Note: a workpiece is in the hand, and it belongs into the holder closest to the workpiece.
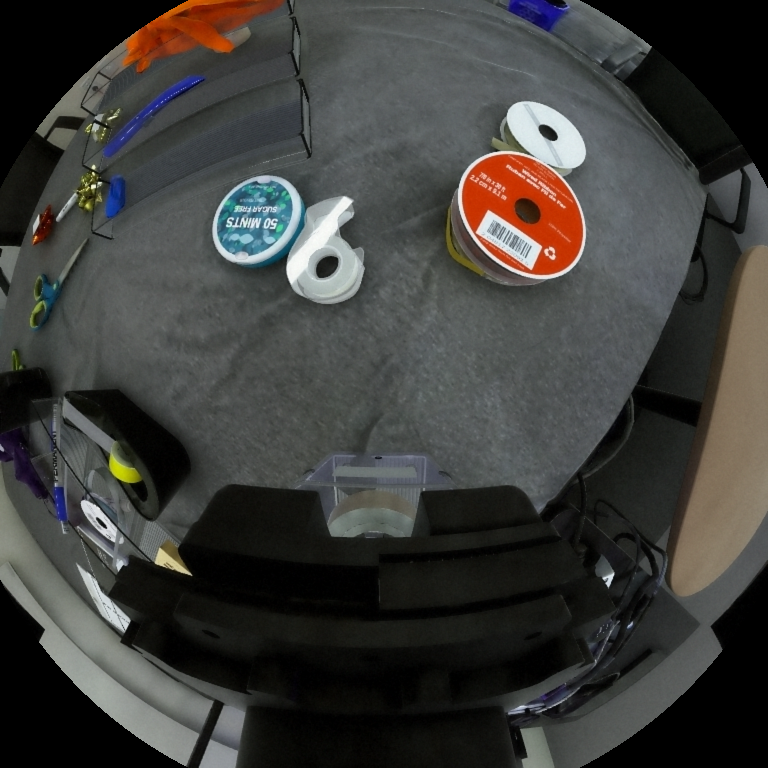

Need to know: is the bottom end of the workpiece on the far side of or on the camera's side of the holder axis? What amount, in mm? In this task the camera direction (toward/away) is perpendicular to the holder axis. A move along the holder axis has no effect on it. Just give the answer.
camera's side, 25.0 mm
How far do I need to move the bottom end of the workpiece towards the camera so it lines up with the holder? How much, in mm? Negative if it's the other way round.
-25.0
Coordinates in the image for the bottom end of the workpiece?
x=375, y=530
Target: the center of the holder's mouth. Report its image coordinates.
x=375, y=551
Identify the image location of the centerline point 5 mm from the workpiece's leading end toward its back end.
x=375, y=535
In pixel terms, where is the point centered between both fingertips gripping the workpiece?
x=375, y=539
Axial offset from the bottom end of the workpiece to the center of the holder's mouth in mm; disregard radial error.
9.8 mm
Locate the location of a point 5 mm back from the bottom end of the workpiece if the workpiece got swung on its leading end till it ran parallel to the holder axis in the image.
x=375, y=535
